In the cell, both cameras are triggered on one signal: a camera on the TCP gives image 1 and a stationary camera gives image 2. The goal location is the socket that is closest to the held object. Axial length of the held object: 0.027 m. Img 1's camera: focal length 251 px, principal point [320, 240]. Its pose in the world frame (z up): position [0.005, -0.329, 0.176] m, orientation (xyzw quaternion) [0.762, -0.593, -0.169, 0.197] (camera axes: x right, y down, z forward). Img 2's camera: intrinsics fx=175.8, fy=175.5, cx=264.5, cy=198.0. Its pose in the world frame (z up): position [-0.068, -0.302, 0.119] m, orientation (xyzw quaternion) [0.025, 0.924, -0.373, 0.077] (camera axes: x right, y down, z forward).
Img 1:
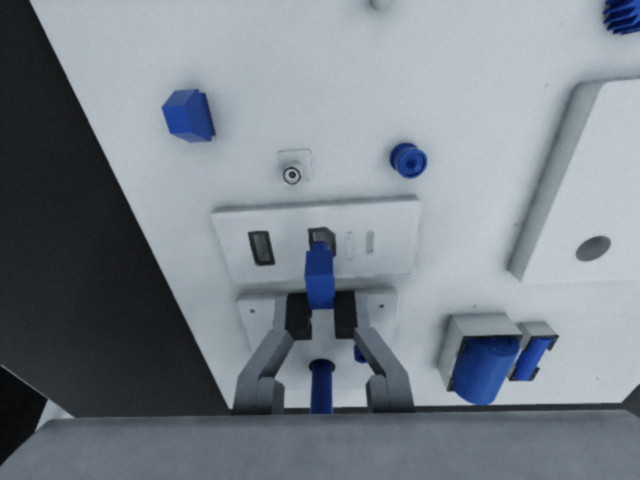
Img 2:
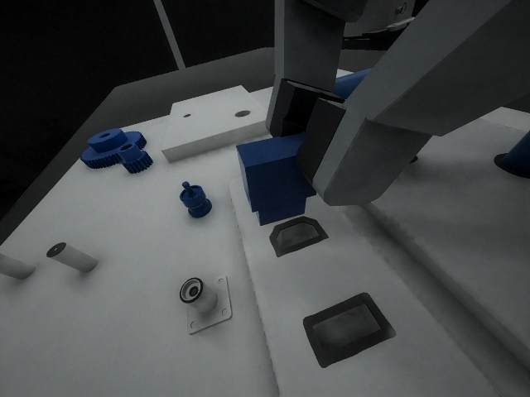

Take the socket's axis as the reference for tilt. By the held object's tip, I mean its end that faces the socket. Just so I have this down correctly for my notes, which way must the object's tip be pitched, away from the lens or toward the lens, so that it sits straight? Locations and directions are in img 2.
Away
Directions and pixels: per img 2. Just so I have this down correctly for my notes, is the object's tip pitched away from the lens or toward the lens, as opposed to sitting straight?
Toward
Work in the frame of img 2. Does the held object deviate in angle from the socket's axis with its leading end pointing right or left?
left
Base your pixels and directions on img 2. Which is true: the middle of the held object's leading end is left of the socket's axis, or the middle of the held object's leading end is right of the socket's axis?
left
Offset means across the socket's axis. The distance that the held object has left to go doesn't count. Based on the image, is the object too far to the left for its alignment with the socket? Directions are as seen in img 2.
Yes
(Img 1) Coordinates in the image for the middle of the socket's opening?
[322, 245]
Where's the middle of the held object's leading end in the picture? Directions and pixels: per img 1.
[321, 254]
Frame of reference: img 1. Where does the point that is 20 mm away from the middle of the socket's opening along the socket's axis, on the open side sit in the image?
[321, 265]
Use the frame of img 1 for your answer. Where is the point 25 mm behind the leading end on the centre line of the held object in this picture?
[320, 290]
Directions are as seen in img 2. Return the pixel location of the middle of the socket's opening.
[296, 233]
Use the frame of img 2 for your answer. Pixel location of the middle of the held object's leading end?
[279, 212]
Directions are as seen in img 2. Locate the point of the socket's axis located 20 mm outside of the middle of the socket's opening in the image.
[294, 204]
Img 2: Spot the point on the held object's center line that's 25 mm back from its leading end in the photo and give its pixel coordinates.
[277, 152]
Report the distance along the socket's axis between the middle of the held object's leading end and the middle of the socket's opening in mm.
18.6 mm
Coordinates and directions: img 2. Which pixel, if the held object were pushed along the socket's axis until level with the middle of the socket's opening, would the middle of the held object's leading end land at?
[283, 238]
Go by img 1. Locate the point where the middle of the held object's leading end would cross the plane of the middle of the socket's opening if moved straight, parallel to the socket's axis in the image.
[321, 236]
